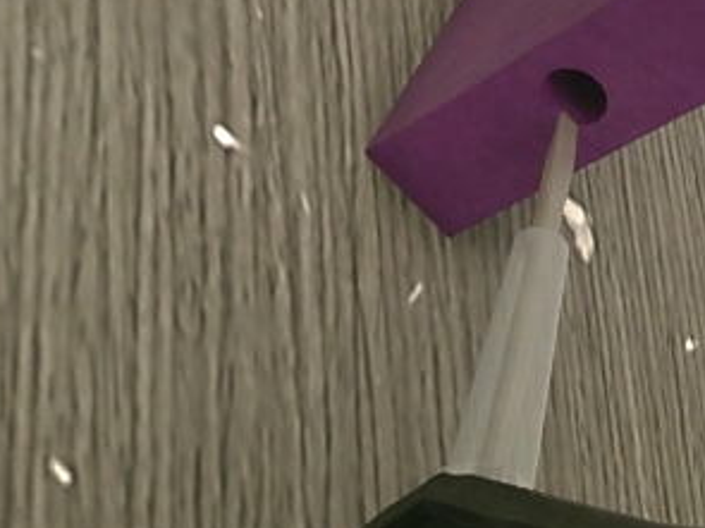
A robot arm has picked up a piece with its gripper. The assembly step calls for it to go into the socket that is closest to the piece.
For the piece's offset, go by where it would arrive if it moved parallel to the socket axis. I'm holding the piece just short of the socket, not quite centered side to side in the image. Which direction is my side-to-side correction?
Leftward.

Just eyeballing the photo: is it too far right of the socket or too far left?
It's too far right.

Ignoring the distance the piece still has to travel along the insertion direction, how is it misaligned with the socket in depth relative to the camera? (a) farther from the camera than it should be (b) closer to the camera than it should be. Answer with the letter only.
a

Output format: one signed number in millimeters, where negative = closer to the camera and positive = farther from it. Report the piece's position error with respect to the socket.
2

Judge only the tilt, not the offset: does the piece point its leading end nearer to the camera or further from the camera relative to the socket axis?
Further

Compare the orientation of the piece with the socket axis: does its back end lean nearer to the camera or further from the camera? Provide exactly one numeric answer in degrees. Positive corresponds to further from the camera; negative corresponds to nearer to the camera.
-5

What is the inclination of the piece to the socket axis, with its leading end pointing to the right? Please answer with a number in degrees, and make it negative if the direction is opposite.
-9

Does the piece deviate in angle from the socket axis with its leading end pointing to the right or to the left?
Left
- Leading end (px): (569, 120)
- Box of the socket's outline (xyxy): [540, 68, 607, 124]
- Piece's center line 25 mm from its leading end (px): (539, 257)
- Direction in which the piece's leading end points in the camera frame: [0.16, -0.63, 0.76]
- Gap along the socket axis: 2 mm
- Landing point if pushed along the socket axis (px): (574, 109)
